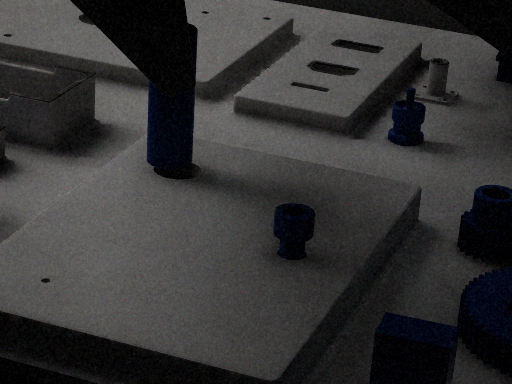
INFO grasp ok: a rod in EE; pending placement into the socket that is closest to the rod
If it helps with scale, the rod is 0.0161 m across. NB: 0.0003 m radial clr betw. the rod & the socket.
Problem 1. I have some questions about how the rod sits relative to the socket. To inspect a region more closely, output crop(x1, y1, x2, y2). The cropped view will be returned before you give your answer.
crop(100, 70, 220, 190)
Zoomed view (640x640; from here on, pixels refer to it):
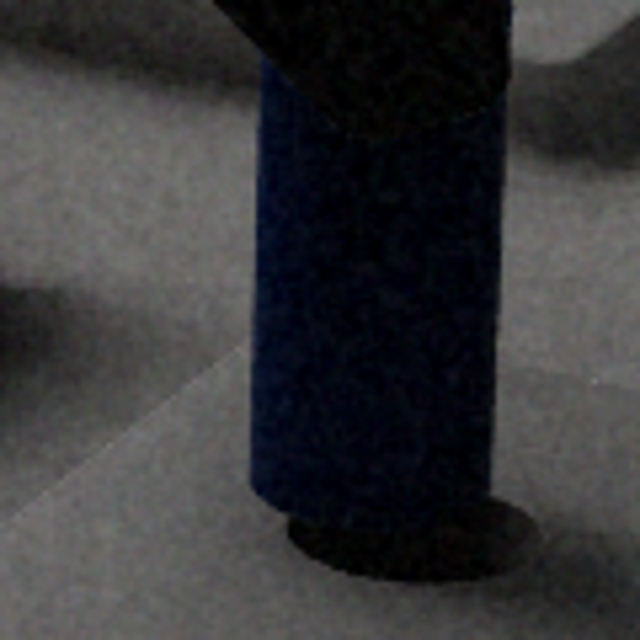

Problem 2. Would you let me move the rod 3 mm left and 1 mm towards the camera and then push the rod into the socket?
Not yet. That move goes the wrong way. Shift the rod 3 mm right and 1 mm towards the camera. Then push it straight in.
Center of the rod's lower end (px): (369, 486)
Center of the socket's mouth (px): (416, 531)
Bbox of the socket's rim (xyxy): [288, 481, 544, 581]
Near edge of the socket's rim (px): (414, 581)
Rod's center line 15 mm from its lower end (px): (377, 275)
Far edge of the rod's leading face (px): (372, 439)
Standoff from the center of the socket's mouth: 3 mm
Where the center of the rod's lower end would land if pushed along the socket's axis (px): (368, 524)
